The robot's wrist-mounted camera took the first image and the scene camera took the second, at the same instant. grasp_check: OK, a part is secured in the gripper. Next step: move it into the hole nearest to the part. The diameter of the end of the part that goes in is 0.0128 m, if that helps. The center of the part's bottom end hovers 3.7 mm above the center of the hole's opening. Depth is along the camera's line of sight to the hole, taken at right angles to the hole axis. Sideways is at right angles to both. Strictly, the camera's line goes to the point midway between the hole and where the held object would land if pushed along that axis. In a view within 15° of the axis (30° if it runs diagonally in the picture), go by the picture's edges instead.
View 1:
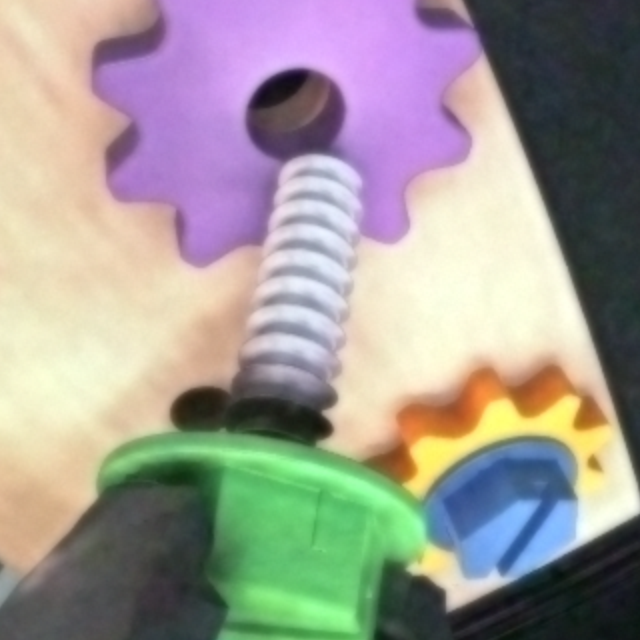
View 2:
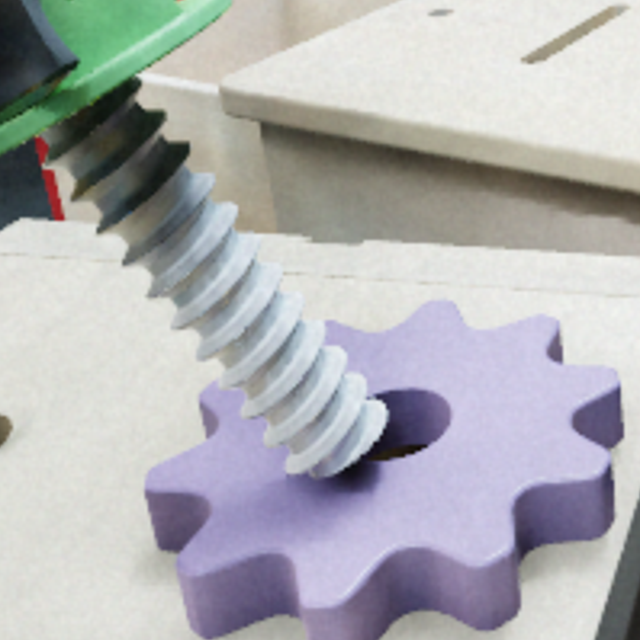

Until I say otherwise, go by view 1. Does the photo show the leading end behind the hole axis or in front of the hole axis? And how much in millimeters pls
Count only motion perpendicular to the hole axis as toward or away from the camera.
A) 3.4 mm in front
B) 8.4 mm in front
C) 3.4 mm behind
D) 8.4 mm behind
D
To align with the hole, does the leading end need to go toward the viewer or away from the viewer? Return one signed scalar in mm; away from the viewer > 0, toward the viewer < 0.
-8.4
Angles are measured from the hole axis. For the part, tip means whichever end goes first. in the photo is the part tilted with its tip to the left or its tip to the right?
right
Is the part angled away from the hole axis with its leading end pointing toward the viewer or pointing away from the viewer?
toward
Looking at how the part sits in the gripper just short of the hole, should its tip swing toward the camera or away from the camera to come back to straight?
Its tip should swing 7.0° away from the camera.
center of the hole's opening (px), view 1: (296, 115)
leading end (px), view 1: (320, 180)
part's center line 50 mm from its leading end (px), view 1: (253, 537)
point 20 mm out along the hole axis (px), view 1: (333, 192)
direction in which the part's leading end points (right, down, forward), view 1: [0.17, -0.74, 0.65]
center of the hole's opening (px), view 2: (394, 422)
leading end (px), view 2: (346, 441)
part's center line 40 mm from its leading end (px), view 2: (119, 147)
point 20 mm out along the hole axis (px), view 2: (372, 273)
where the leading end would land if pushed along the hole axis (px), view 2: (350, 469)
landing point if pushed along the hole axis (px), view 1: (314, 167)
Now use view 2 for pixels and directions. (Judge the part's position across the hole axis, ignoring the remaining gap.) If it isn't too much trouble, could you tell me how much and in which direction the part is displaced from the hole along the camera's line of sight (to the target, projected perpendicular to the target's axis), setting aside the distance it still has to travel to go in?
6.5 mm toward the camera
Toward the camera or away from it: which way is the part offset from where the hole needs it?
Toward
